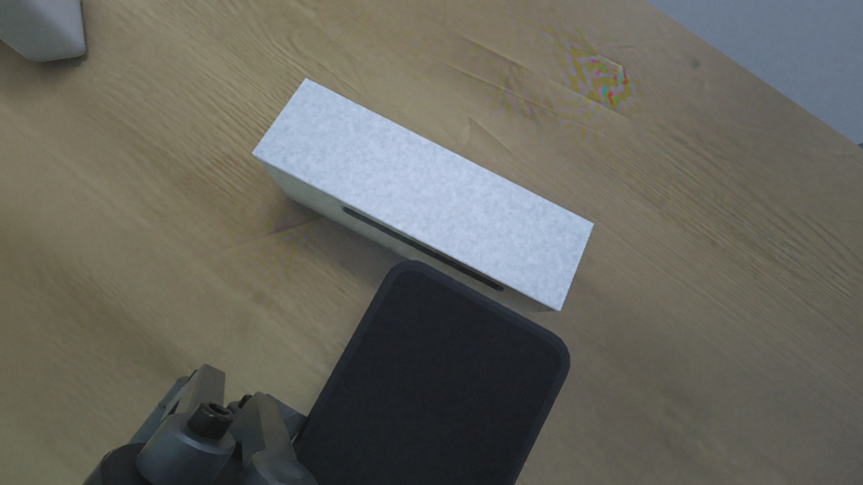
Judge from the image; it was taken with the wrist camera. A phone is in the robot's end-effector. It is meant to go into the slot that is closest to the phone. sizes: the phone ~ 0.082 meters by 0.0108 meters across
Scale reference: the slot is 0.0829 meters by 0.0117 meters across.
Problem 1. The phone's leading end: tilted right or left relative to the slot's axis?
right
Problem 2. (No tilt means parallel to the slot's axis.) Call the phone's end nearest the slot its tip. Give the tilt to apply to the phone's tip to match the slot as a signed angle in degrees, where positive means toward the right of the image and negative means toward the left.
-2°
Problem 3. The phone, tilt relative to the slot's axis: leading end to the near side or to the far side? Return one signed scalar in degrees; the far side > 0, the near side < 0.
-9
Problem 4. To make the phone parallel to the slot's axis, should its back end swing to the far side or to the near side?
near side
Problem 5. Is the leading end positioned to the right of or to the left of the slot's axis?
right
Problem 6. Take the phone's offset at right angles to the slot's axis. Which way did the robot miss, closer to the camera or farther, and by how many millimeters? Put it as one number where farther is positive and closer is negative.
-7.4 mm
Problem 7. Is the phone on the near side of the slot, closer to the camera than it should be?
Yes
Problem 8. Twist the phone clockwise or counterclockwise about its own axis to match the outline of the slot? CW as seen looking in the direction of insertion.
clockwise
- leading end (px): (487, 297)
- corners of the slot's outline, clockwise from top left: (338, 203), (508, 289), (500, 292), (342, 211)
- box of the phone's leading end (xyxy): [413, 256, 567, 340]
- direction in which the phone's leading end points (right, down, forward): [0.48, -0.87, 0.09]
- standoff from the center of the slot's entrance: 8.0 mm
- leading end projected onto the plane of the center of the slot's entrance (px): (494, 280)
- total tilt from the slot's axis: 9 degrees
